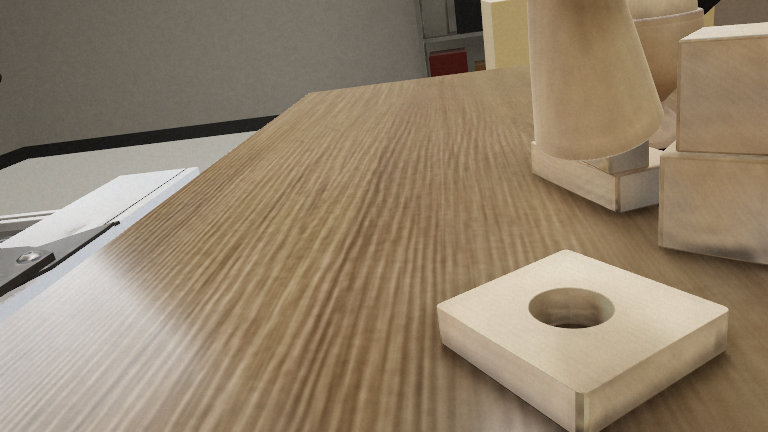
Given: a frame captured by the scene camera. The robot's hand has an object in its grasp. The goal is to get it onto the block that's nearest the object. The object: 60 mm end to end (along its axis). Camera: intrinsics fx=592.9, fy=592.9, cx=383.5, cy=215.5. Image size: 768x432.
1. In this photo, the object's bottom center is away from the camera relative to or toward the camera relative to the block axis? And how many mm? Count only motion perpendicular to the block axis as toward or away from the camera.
2.4 mm away
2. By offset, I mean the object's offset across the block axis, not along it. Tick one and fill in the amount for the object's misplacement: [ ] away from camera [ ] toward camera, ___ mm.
Away from camera, 2.4 mm
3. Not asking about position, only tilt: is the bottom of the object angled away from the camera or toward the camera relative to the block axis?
away
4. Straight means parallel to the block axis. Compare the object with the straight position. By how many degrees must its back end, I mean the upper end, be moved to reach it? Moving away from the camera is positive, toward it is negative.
+17°
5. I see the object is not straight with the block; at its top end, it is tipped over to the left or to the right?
It is tipped to the left.
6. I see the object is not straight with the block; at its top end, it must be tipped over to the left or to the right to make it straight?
It must be tipped to the right.
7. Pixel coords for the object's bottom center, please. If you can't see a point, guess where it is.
x=596, y=126
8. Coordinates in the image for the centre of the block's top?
x=572, y=306
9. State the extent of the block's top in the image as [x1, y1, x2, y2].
[433, 248, 732, 397]
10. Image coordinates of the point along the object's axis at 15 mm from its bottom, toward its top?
x=583, y=57
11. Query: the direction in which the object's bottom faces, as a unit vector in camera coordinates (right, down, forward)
[0.35, 0.77, 0.53]
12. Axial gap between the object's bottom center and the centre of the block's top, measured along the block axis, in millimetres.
39.7 mm
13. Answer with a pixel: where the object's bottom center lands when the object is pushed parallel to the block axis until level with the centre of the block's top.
x=599, y=302
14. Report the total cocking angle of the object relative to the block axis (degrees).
19
